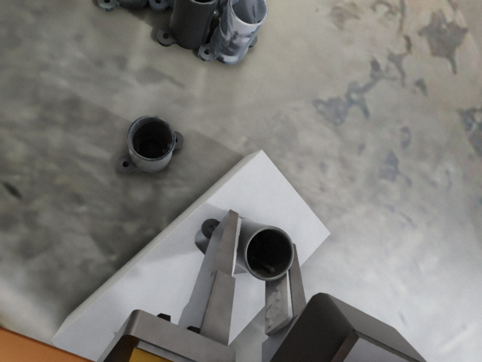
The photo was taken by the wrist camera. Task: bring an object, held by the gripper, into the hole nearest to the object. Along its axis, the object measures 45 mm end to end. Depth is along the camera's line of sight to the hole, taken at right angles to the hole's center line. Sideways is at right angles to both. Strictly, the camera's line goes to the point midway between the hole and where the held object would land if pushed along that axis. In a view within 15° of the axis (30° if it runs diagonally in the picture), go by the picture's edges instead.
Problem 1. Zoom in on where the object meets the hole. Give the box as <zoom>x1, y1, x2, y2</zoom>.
<zoom>150, 150, 320, 320</zoom>
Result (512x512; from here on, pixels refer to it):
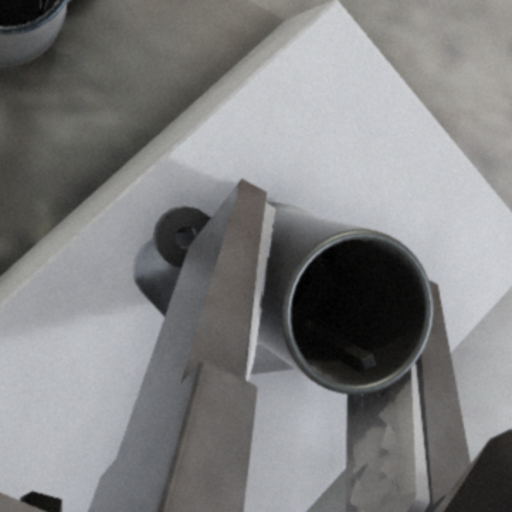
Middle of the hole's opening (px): [253, 300]
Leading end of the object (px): [264, 268]
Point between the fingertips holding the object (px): [313, 269]
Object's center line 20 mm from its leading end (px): [300, 284]
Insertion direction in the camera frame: [-0.29, 0.05, 0.96]
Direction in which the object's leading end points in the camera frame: [-0.29, 0.06, 0.96]
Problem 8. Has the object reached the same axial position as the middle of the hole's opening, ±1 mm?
Yes
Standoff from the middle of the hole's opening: 0.5 mm
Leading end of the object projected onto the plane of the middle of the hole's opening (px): [263, 268]
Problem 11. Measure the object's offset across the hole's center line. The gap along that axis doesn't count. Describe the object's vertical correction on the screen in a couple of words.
Move it down
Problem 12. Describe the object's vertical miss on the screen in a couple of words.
Too far up
